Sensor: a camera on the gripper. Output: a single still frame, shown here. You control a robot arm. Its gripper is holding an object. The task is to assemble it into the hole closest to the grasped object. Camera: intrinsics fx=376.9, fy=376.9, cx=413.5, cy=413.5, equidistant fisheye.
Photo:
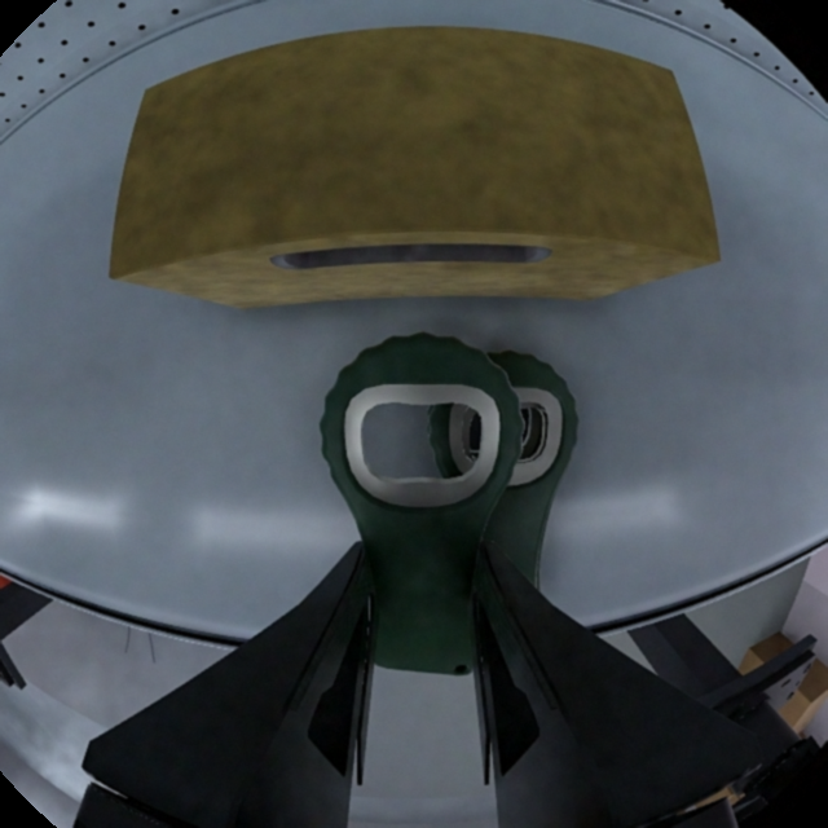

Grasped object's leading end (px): (421, 331)
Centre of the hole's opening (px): (410, 253)
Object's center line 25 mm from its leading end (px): (423, 445)
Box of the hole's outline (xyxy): [276, 247, 544, 269]
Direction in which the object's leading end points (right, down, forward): [-0.03, -0.96, -0.28]
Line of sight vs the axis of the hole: 74 degrees
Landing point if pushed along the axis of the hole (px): (419, 257)

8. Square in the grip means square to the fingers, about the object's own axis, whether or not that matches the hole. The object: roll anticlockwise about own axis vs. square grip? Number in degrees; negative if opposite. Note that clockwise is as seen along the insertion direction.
0

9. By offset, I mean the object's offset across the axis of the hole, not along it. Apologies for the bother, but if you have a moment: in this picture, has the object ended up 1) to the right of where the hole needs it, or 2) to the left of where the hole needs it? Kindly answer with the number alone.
1

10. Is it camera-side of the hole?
No.

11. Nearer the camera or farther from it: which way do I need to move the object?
Nearer the camera.

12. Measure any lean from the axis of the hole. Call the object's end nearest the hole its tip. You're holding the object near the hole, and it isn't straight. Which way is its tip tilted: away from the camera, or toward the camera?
toward
